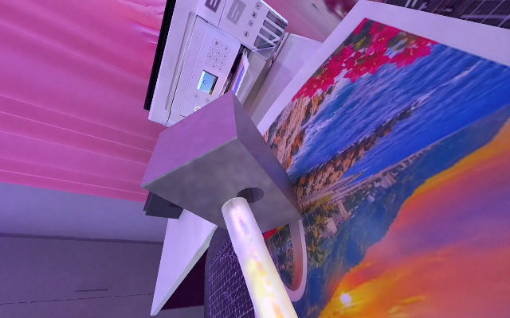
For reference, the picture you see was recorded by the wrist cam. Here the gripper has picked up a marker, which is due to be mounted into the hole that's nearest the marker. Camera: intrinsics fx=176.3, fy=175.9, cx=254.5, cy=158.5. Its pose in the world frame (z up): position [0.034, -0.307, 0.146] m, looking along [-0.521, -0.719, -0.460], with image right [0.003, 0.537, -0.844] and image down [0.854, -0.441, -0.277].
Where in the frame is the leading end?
(233, 204)

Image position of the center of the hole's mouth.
(250, 195)

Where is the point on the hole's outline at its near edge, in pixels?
(250, 187)

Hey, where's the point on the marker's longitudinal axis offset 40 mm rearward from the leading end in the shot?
(266, 290)

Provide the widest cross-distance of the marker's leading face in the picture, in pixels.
27 px

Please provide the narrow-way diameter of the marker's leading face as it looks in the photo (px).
14 px

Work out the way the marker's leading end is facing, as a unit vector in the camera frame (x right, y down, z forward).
[-0.39, -0.64, 0.67]

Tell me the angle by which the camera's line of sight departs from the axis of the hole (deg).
57.9°

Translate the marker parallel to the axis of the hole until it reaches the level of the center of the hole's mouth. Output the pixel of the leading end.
(233, 200)

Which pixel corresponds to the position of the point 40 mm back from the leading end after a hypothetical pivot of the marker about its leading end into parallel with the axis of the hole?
(240, 300)

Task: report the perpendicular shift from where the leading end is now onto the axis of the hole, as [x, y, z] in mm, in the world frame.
[-1.8, 7.0, -6.3]

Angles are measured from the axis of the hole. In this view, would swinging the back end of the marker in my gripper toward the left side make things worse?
No

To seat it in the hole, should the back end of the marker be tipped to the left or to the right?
left

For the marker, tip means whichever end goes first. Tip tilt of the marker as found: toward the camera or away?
As found, the tip is tilted 2.1° away from the camera.

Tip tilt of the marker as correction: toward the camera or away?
As correction, the tip should be tilted 2.1° toward the camera.

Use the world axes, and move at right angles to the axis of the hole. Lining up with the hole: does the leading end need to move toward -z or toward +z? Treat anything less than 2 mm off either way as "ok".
-z

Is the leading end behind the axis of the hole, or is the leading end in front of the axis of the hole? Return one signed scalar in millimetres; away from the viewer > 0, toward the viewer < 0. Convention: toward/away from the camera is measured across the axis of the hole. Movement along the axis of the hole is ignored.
3

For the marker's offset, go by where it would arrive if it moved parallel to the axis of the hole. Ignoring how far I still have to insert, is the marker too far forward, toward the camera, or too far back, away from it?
It's too far back.

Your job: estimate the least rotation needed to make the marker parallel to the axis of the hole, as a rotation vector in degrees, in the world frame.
[3, -11, -9]
